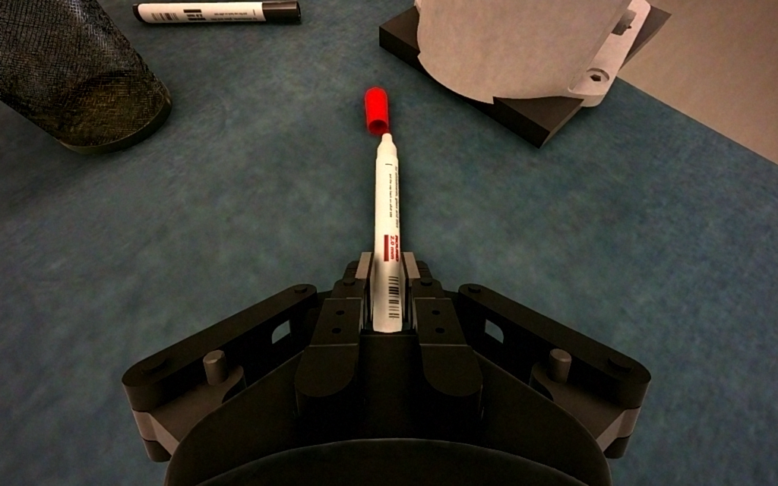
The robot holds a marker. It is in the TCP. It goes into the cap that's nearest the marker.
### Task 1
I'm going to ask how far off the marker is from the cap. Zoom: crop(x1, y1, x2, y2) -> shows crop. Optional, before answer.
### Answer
crop(340, 80, 440, 180)
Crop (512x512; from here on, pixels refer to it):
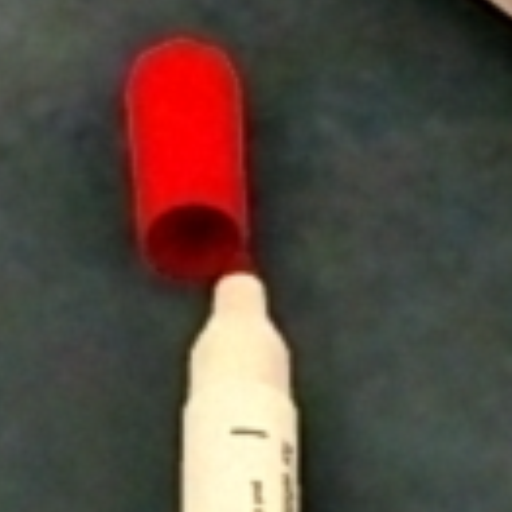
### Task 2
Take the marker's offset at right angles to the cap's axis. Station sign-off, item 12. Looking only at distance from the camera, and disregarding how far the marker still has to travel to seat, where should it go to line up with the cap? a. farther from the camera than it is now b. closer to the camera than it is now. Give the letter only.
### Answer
a
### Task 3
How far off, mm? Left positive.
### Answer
-6.2 mm
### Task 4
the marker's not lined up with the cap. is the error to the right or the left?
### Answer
to the right
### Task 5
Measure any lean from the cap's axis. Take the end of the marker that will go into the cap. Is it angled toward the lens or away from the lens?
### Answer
Toward the lens
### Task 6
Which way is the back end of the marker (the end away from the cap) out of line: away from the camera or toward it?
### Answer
Away from the camera
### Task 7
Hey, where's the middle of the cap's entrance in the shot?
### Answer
(194, 242)
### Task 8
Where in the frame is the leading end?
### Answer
(239, 256)
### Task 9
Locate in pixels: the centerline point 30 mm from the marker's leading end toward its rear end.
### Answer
(240, 440)
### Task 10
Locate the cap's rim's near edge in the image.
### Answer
(190, 205)
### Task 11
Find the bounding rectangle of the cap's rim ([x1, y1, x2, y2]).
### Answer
[147, 205, 240, 277]
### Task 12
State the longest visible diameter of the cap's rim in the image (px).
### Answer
93 px
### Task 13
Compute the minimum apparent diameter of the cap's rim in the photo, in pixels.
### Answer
72 px
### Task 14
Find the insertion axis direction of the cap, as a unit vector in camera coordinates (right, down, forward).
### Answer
[-0.07, -0.91, 0.41]
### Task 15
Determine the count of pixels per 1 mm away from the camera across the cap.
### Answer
5.4
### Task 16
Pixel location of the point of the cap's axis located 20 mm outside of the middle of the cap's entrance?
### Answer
(201, 349)
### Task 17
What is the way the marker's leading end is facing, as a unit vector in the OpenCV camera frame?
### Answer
[-0.01, -0.93, 0.36]
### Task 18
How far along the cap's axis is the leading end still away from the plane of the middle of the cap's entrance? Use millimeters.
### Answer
11.2 mm
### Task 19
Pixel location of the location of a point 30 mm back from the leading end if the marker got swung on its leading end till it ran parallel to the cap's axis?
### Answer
(255, 430)
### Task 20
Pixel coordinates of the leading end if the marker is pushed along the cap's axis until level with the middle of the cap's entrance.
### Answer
(234, 196)
